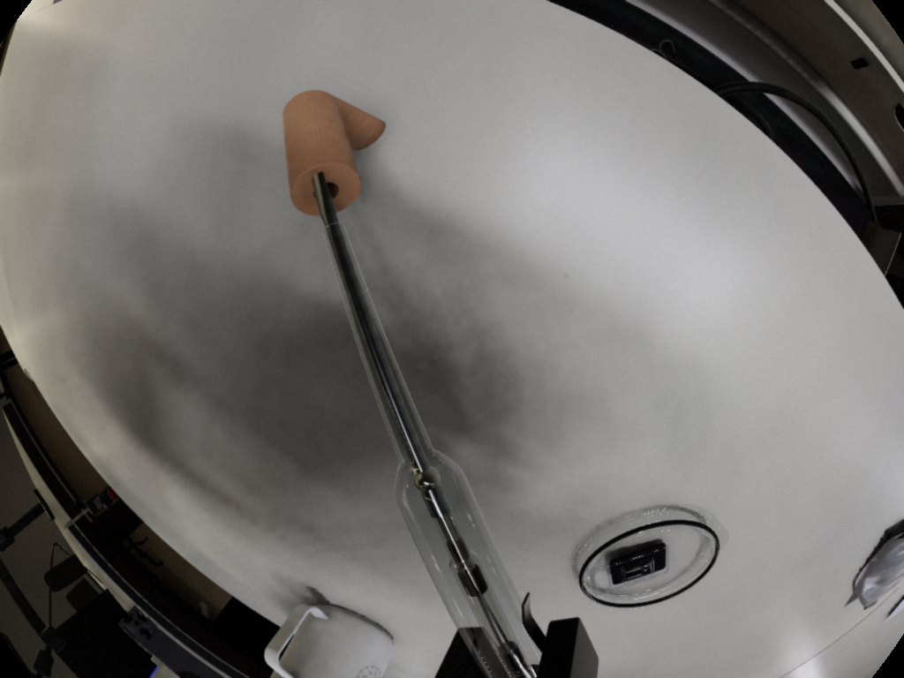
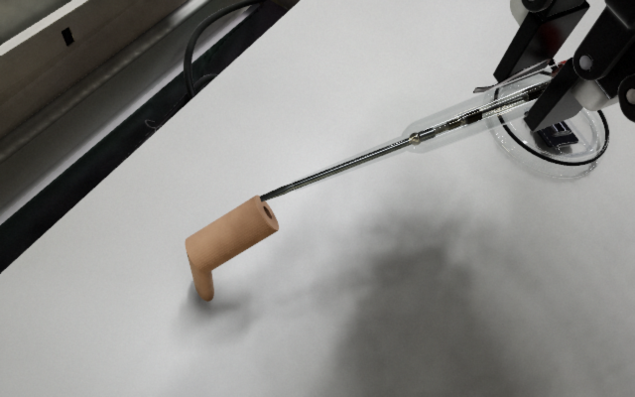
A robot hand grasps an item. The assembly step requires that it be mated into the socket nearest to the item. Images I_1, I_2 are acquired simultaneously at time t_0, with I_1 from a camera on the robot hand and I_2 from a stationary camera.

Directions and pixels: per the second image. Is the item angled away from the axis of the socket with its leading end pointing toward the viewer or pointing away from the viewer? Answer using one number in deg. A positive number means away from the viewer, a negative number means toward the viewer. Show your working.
If it were straight, the item would be seen about 76° from end-on
It's seen about 87° from end-on
Its back end leans 87 - 76 = 11° away from the viewer, so its leading end points toward the viewer
Answer: -11
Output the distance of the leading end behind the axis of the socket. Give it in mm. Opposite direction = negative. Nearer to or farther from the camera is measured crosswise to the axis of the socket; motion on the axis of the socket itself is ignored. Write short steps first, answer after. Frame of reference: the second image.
The second image: leading end at (260, 199), socket at (267, 212)
The first image: leading end at (316, 174), socket at (326, 191)
Let g be the gap along the axis, d the offset away from the second image's camera, and s the offset downward in the second image
s ≈ -6.0 mm
In the second image it looks 0.3 mm out along the axis: 0.97 g + 0.25 d = 0.3
In the first image it looks -1.2 mm across the axis (right is positive): 0.87 d - 0.5 s = -1.2
Solving: g = 1.6 mm, d = -4.8 mm
Answer: -4.8
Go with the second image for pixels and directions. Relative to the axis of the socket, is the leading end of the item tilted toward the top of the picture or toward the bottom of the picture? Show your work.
Leading end at (260, 199)
50 mm back along its center line: (379, 152)
If it were straight, that would be at (371, 130)
The difference has a component of 22.9 px toward the bottom of the picture
At about 2.61 px/mm, that's 22.9 / 2.61 = 8.8 mm
Its back end leans asin(8.8 / 50) = 10° that way, so its leading end points toward the top of the picture
Answer: Up
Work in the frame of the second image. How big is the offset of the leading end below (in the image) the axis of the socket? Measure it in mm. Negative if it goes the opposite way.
-6.0
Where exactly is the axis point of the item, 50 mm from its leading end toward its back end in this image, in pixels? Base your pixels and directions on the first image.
(396, 403)
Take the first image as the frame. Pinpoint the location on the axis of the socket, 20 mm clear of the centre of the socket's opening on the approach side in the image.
(342, 260)
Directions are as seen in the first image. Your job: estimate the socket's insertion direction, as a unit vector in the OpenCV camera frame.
[-0.34, -0.89, 0.30]
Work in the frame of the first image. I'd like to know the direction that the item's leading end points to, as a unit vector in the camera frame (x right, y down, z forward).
[-0.36, -0.93, 0.05]
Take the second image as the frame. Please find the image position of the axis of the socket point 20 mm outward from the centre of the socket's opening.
(310, 186)
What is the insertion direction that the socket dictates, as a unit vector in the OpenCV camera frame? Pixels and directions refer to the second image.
[-0.85, 0.51, 0.14]
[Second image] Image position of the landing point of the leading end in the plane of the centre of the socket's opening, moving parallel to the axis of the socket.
(257, 201)
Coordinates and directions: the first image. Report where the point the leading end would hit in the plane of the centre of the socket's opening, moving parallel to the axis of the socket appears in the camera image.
(315, 169)
